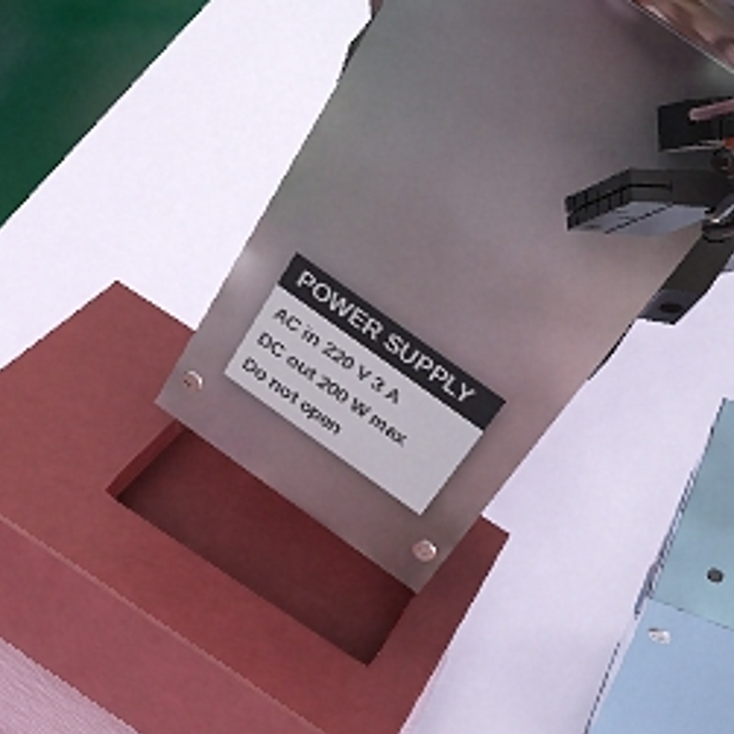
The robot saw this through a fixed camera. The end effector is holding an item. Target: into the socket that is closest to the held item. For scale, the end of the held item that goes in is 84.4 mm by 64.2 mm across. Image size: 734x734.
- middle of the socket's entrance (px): (284, 516)
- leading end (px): (329, 444)
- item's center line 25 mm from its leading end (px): (373, 378)
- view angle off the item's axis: 56.2 degrees
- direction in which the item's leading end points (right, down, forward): [-0.46, 0.70, 0.55]
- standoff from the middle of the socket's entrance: 27 mm
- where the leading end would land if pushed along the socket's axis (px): (292, 509)
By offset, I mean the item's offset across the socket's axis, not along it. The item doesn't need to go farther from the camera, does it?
No, it doesn't.
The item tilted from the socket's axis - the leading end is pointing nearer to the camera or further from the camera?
nearer
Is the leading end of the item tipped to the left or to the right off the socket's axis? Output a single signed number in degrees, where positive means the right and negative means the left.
-4.1
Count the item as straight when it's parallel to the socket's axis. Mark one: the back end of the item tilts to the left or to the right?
right
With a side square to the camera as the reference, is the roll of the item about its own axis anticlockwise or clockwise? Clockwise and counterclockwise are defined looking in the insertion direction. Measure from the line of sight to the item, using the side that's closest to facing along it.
clockwise
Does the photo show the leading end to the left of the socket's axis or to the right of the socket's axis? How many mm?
1 mm right
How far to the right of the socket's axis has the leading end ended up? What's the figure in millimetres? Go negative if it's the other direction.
1
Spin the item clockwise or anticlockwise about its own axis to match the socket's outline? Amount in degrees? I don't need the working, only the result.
0.4 degrees clockwise
